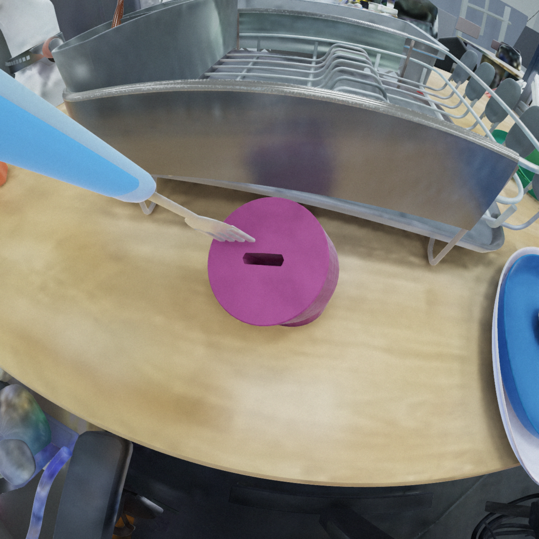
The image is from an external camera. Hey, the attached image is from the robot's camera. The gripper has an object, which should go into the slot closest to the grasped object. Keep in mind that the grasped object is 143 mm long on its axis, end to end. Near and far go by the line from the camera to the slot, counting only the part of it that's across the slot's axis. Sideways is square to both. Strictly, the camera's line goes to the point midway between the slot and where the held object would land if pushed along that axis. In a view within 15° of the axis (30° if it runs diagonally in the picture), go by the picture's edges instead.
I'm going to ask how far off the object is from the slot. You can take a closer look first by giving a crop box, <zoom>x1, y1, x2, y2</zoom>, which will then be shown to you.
<zoom>120, 90, 360, 330</zoom>
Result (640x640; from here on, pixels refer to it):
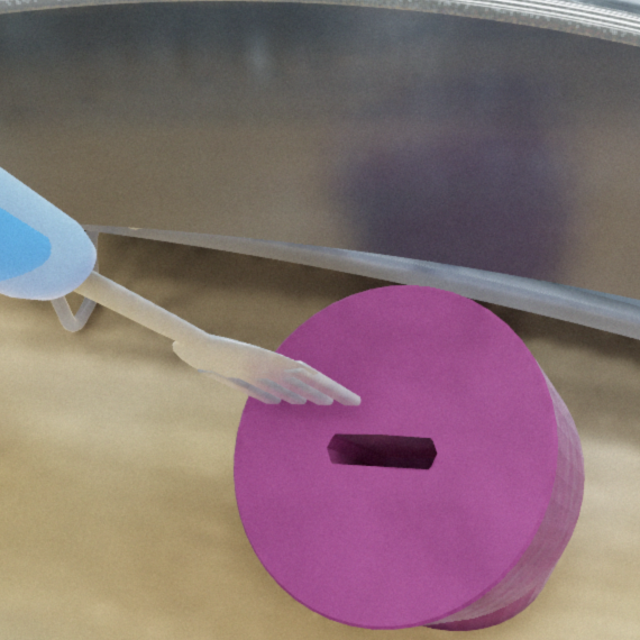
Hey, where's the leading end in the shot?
[312, 400]
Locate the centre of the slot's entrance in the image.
[380, 450]
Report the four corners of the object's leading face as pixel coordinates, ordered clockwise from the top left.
[267, 395], [362, 396], [361, 406], [265, 404]
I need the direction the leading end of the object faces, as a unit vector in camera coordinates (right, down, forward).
[0.35, 0.14, 0.93]
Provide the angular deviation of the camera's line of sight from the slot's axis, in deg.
25.2°
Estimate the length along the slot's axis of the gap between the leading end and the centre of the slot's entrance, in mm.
28.0 mm
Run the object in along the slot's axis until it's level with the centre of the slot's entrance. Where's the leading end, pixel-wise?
[380, 434]
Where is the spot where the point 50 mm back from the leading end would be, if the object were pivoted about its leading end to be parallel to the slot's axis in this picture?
[94, 294]
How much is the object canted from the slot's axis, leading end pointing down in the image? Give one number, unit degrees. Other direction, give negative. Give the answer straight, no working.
0.5
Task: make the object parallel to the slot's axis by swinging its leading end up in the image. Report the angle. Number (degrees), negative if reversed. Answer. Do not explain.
0.5
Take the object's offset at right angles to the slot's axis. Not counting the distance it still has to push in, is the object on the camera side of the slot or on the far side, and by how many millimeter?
On the far side, 1.5 mm.
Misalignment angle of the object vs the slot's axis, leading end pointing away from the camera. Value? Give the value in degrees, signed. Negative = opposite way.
0.9
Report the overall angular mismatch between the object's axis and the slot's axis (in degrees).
1.0°
